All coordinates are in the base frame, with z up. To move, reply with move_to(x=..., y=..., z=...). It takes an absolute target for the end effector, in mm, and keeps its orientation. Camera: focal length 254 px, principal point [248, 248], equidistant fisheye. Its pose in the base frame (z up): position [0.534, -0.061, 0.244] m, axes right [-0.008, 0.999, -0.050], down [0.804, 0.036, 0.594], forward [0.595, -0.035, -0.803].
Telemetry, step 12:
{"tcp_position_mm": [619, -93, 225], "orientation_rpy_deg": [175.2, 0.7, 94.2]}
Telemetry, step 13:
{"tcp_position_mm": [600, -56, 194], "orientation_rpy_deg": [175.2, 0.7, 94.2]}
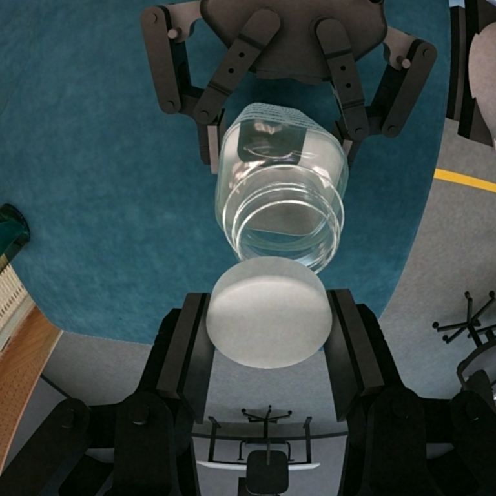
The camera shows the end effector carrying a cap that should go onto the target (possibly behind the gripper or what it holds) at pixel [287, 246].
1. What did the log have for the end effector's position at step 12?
[619, -93, 225]

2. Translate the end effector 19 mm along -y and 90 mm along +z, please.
move_to(x=600, y=-75, z=284)

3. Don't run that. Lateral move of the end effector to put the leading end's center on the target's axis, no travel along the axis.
move_to(x=581, y=-51, z=194)
